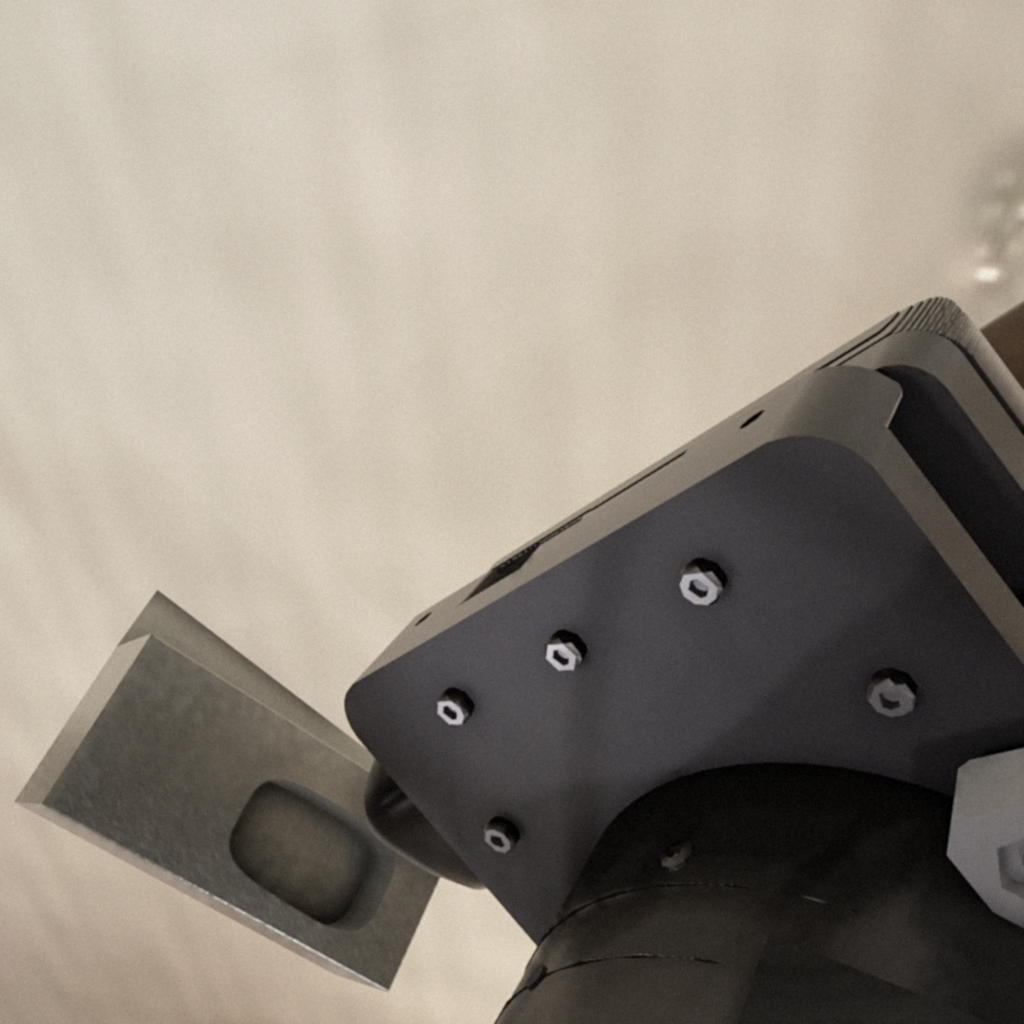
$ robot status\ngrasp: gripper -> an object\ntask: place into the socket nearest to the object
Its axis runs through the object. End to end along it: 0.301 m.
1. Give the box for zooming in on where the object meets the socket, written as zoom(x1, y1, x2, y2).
zoom(160, 514, 670, 1024)
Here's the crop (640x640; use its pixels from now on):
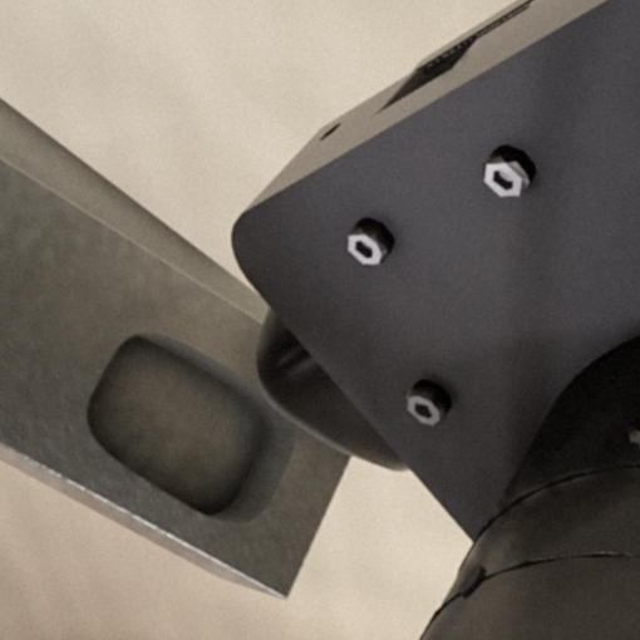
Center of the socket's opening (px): (194, 426)
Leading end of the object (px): (315, 398)
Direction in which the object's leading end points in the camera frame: [-0.66, 0.50, 0.57]
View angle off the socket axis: 24.1°
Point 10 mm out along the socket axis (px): (217, 429)
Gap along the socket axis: 13.7 mm
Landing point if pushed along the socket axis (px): (281, 396)
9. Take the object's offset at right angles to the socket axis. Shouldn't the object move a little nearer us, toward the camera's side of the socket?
Yes
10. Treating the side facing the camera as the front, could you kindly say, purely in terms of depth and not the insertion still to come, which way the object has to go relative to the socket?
Toward the front
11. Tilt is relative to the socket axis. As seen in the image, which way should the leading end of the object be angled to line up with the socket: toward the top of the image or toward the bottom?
top
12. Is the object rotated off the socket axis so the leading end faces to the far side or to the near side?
Near side
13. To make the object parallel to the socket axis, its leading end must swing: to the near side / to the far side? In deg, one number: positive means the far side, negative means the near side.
8.5
